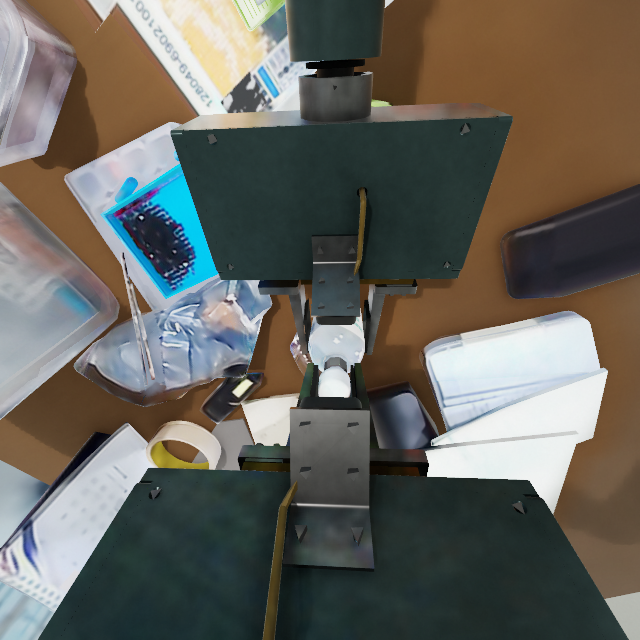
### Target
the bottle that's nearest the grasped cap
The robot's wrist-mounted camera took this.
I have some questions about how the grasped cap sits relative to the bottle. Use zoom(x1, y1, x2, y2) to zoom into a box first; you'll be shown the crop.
zoom(270, 330, 370, 430)
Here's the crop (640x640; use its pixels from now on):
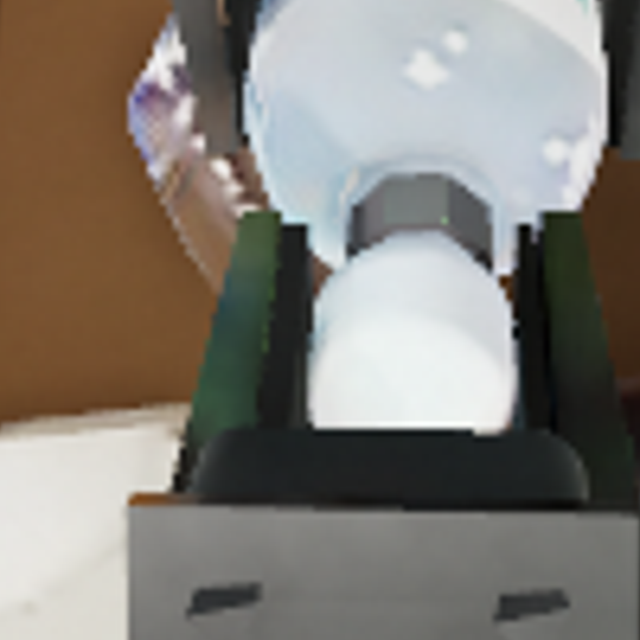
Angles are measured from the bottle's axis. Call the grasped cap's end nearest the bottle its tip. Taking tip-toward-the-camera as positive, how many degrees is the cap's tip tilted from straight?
-8 degrees
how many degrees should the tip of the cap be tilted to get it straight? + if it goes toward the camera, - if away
+8°
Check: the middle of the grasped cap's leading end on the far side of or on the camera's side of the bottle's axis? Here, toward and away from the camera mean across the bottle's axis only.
Far side
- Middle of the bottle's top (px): (420, 283)
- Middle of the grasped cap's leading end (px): (412, 330)
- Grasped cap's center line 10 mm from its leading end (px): (410, 383)
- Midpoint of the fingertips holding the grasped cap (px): (410, 306)
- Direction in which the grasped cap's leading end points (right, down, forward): [0.07, -0.35, 0.94]
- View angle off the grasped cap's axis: 32 deg
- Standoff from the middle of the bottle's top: 4 mm
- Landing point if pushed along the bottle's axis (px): (413, 304)
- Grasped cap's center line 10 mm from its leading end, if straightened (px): (410, 394)
